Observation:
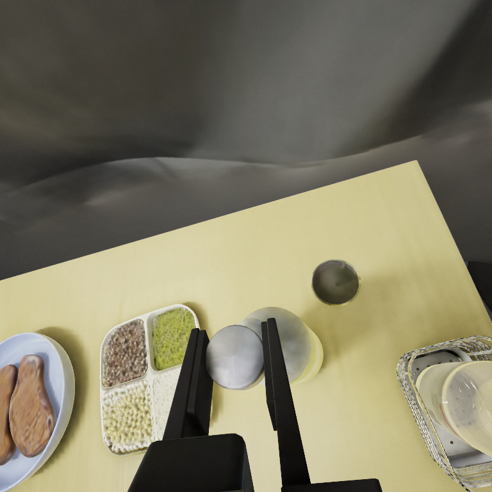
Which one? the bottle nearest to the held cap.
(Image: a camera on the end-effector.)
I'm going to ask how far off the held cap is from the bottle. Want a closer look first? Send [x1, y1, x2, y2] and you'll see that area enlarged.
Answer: [190, 290, 340, 440]
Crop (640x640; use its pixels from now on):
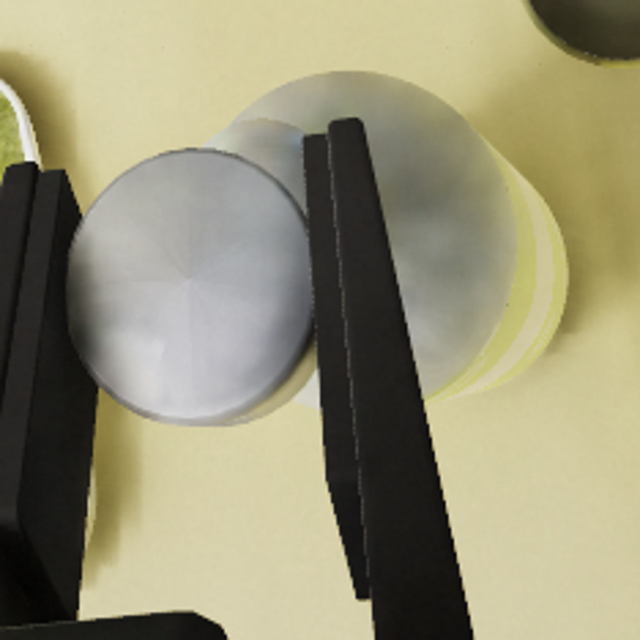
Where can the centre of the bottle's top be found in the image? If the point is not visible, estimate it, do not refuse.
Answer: [258, 206]
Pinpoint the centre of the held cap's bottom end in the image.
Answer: [221, 298]
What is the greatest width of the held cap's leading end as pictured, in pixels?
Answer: 248 px
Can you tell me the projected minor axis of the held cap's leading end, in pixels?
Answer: 227 px
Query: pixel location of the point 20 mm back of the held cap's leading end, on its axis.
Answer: [192, 281]
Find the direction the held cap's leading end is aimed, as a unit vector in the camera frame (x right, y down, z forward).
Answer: [0.14, 0.44, 0.89]
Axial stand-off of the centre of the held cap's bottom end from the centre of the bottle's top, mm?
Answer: 37.8 mm
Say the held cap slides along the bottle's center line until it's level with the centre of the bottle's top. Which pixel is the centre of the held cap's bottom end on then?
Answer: [301, 306]
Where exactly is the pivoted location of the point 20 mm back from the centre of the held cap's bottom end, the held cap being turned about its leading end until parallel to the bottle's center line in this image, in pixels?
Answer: [163, 293]
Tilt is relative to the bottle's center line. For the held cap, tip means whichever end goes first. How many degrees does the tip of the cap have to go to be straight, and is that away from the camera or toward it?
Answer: 9°, toward the camera
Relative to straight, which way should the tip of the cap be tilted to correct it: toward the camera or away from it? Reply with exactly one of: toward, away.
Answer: toward
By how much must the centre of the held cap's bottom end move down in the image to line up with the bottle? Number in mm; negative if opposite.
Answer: -13.0
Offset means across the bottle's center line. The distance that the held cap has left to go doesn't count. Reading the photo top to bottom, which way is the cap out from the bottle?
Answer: Toward the bottom
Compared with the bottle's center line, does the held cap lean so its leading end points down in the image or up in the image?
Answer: down
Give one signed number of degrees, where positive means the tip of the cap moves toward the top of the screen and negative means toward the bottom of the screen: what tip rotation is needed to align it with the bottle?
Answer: 5
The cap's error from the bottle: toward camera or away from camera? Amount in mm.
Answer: Toward camera, 9.6 mm.
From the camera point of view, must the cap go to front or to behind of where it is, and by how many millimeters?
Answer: To behind, 9.6 mm
